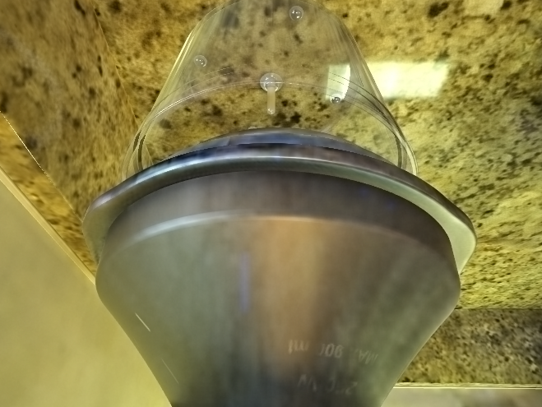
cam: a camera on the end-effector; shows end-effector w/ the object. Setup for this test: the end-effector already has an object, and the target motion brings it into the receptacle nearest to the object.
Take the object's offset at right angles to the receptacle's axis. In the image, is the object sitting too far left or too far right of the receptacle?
Right
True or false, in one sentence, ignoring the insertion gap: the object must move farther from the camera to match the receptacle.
True, it must move farther from the camera.
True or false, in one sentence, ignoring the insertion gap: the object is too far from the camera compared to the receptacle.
False, it is not too far from the camera.
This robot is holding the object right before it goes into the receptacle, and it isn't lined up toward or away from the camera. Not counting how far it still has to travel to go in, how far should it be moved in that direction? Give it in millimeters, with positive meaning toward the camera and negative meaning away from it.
-6.2 mm
